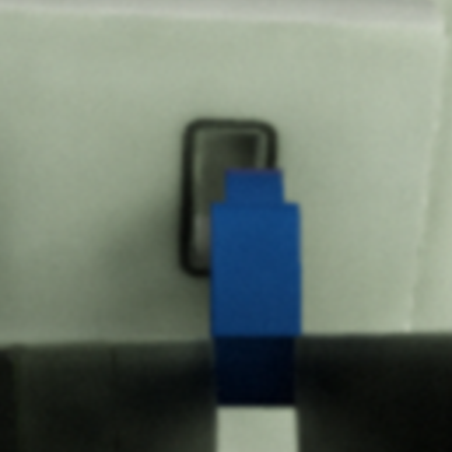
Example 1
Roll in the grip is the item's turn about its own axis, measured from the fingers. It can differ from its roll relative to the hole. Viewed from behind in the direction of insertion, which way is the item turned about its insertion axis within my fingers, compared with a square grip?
Clockwise
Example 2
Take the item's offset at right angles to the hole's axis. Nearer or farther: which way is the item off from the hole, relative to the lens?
Farther
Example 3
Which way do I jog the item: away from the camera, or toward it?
toward
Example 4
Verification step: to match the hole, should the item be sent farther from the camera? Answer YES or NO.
NO
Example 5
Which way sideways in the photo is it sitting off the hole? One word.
right
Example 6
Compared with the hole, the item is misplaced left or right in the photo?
Right
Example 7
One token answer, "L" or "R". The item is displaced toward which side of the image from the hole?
R
